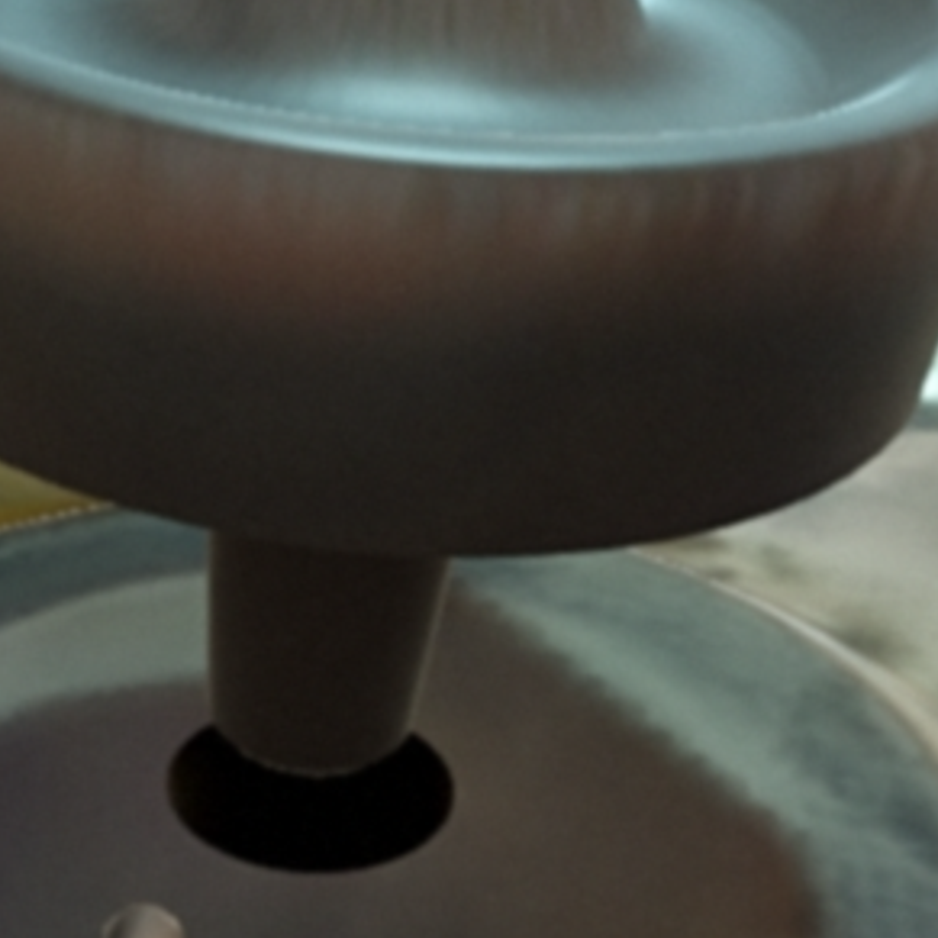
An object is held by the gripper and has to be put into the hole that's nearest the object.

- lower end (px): (308, 713)
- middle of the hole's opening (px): (309, 782)
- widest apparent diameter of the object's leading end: 207 px
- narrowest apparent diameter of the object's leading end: 130 px
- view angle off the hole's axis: 54°
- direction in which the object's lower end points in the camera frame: [-0.07, 0.77, 0.64]
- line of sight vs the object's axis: 51°
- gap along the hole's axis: 6.3 mm
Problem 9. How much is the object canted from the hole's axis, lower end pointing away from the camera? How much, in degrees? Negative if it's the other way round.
5
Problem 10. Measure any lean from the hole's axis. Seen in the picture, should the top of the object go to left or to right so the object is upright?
left
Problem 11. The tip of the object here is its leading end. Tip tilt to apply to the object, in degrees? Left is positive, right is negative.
-4°
